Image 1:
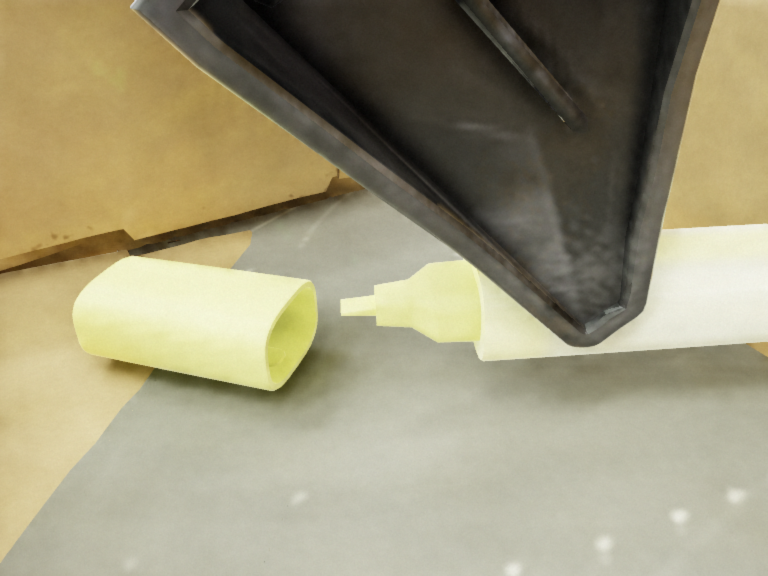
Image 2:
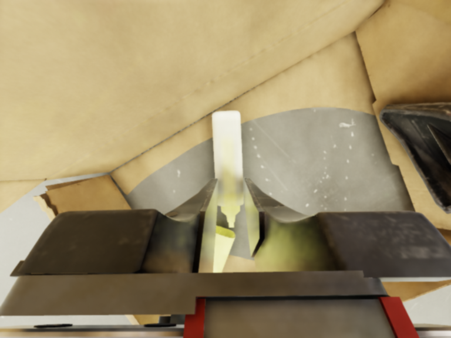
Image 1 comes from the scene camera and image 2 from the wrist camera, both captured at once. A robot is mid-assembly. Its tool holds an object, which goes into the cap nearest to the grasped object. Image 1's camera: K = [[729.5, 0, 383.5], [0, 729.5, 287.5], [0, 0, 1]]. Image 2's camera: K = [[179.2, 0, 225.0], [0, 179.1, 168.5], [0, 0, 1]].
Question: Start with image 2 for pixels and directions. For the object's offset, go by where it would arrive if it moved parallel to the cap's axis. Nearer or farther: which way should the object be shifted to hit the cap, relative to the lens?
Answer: Farther

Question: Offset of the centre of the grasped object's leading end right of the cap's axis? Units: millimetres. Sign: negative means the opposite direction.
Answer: 5

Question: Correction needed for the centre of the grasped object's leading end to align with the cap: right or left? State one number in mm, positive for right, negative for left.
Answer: -5

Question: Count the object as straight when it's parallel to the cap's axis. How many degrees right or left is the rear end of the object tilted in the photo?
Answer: 21° left.
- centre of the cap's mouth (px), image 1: [293, 333]
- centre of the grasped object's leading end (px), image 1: [340, 307]
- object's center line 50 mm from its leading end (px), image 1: [625, 289]
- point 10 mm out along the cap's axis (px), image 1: [342, 342]
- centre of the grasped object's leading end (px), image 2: [231, 227]
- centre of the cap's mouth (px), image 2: [223, 231]
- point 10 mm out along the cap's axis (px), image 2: [227, 222]
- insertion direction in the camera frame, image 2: [-0.32, 0.93, 0.16]
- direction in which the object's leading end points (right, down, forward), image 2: [0.05, 0.98, 0.17]
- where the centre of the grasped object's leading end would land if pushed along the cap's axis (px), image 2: [227, 238]
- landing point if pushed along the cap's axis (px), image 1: [279, 298]
